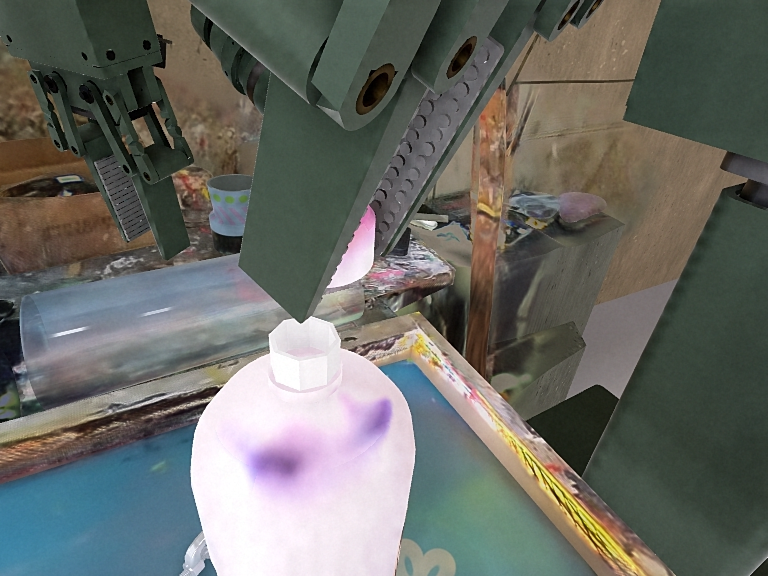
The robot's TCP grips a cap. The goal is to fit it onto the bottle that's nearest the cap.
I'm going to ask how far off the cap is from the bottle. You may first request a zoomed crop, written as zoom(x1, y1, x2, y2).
zoom(250, 180, 450, 380)
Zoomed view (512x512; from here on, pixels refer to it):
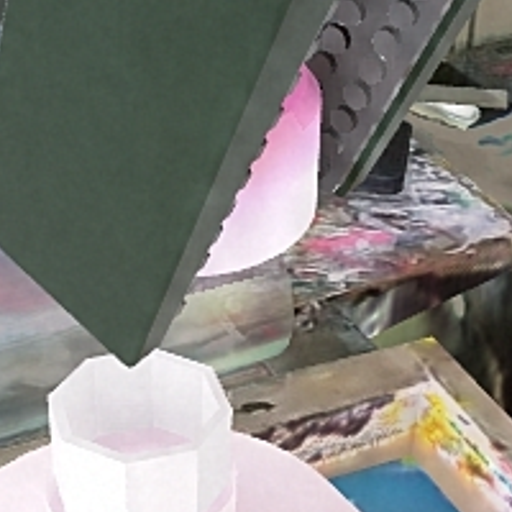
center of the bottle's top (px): [140, 401]
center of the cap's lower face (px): [193, 202]
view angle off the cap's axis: 55°
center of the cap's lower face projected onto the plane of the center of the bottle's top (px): [192, 398]
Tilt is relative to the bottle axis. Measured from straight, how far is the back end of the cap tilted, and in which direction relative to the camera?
5°, toward the camera
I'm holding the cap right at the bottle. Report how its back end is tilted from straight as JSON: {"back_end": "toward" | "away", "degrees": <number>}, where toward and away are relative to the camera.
{"back_end": "toward", "degrees": 5}
